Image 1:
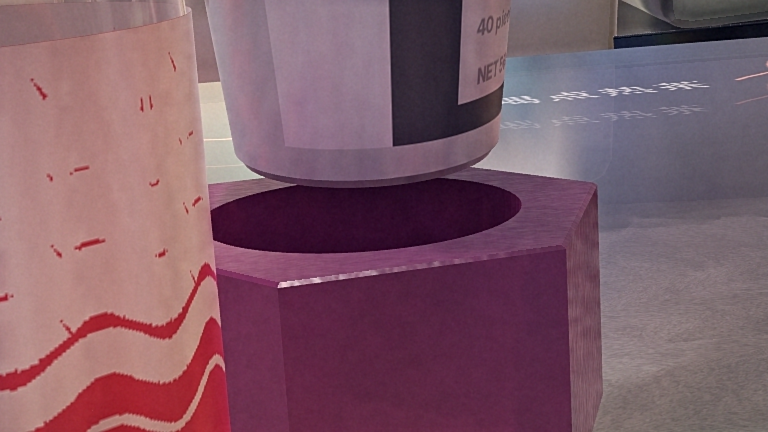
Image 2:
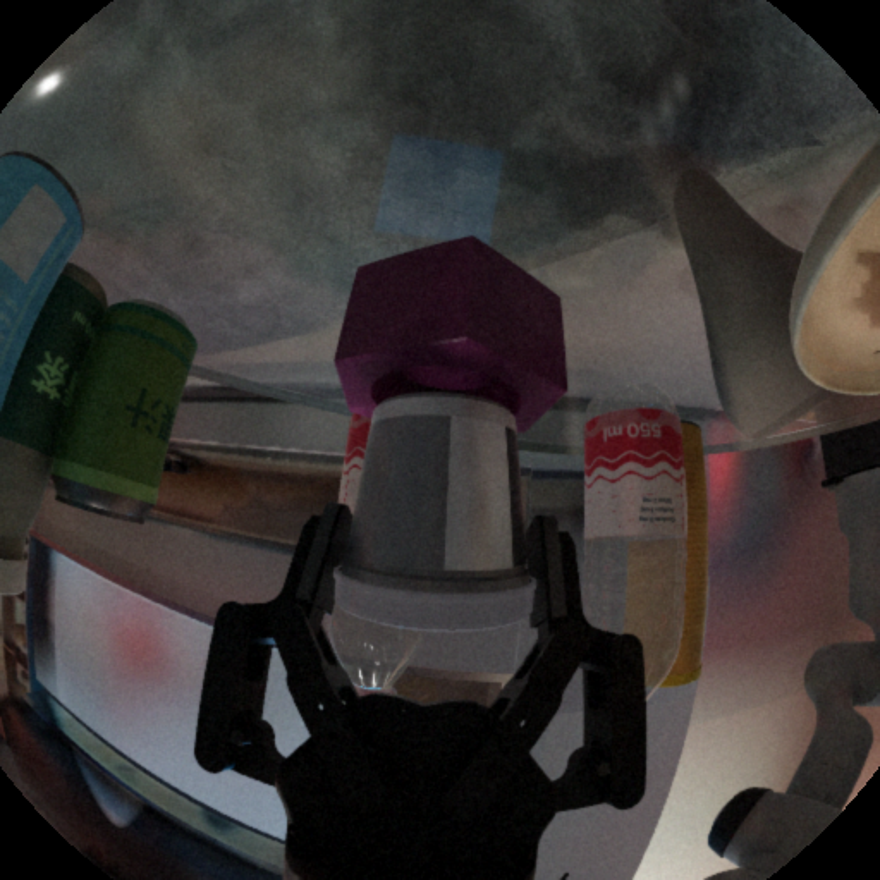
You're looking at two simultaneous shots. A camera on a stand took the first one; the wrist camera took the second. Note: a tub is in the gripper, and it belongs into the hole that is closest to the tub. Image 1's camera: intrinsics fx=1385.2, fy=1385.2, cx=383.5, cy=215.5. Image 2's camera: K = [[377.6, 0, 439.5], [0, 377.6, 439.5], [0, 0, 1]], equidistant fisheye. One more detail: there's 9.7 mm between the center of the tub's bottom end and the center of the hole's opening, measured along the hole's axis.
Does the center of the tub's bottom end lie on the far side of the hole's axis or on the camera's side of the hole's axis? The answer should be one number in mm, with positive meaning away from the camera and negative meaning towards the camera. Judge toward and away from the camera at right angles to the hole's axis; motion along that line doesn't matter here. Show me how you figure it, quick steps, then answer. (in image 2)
Image 2: leading end at (444, 414), hole at (445, 402)
Image 1: leading end at (367, 149), hole at (360, 210)
Let g be the gap along the axis, d the offset away from image 2's camera, and s the offset to the right in image 2
s ≈ 0.0 mm
In image 2 it looks 4.4 mm out along the axis: 0.92 g + 0.39 d = 4.4
In image 1 it looks 12.0 mm out along the axis: 0.97 g - 0.22 d - 0.04 s = 12.0
Solving: g = 9.7 mm, d = -11.7 mm
Answer: -11.7
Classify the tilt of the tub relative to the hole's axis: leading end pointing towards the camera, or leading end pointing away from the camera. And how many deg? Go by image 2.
towards, 5°
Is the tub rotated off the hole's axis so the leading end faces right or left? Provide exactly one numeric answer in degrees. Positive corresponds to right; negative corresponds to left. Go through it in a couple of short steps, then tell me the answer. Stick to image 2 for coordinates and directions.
Leading end at (444, 414)
50 mm back along its center line: (436, 552)
If it were straight, that would be at (432, 553)
The difference has a component of 4.2 px right
At about 2.91 px/mm, that's 4.2 / 2.91 = 1.4 mm
Its tail end leans asin(1.4 / 50) = 2° that way, so its leading end points left
Answer: -2
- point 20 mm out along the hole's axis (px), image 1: (353, 106)
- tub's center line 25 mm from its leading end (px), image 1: (360, 23)
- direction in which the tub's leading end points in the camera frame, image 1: [0.05, 0.94, 0.32]
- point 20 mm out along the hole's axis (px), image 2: (441, 449)
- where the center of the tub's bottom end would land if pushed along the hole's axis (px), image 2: (446, 390)
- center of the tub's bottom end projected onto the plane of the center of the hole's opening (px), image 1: (370, 197)
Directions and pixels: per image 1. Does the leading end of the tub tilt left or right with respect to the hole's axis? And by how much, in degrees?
left, 1°
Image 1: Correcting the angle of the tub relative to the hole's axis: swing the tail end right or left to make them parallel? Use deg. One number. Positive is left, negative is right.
1
